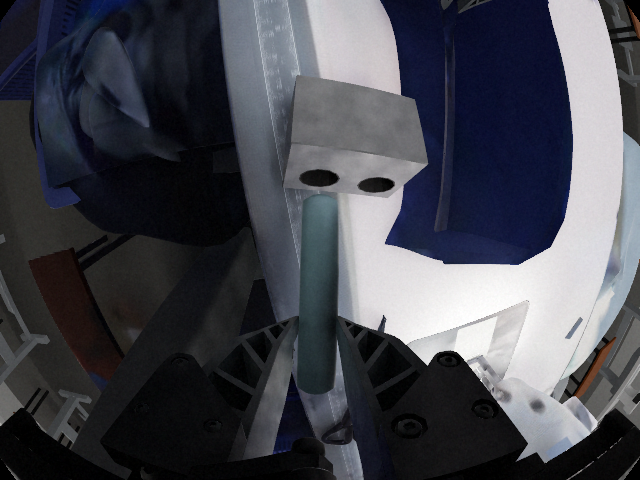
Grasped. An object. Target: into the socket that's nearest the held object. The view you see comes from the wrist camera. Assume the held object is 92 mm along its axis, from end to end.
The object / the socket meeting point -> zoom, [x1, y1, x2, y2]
[220, 100, 460, 340]
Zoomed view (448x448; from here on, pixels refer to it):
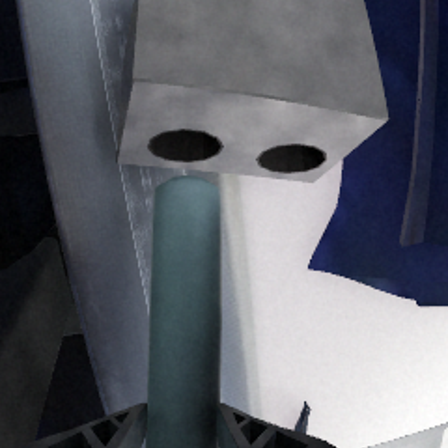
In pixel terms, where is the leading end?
[187, 183]
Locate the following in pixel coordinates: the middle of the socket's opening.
[185, 146]
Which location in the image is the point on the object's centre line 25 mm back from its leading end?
[185, 276]
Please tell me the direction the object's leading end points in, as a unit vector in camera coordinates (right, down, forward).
[0.02, -0.97, 0.23]
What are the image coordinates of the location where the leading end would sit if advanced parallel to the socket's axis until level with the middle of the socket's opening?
[188, 139]
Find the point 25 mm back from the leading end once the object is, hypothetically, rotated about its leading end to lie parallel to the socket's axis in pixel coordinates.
[186, 276]
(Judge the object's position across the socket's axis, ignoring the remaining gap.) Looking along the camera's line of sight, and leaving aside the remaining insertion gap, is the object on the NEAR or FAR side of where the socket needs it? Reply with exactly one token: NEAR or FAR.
NEAR
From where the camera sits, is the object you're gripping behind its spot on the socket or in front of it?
In front
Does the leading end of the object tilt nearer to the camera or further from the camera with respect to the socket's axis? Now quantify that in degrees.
0 degrees
